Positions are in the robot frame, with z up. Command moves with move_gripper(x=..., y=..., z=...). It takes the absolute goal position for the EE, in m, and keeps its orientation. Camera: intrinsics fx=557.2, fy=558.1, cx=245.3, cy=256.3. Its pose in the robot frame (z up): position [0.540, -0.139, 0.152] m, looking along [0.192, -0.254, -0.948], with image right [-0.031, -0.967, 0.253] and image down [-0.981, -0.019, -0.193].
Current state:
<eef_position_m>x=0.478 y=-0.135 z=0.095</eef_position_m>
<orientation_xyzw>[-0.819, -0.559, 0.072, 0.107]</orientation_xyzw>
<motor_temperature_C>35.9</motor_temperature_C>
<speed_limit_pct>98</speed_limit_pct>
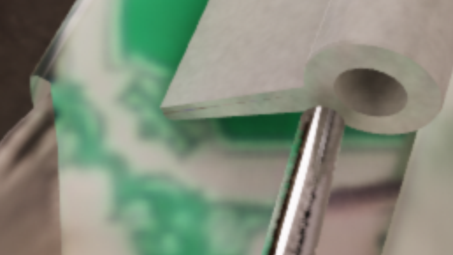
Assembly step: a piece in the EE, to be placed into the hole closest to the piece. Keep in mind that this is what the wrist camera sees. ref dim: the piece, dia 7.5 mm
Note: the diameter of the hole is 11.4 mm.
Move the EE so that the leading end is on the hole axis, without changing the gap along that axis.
move_gripper(x=0.477, y=-0.138, z=0.104)
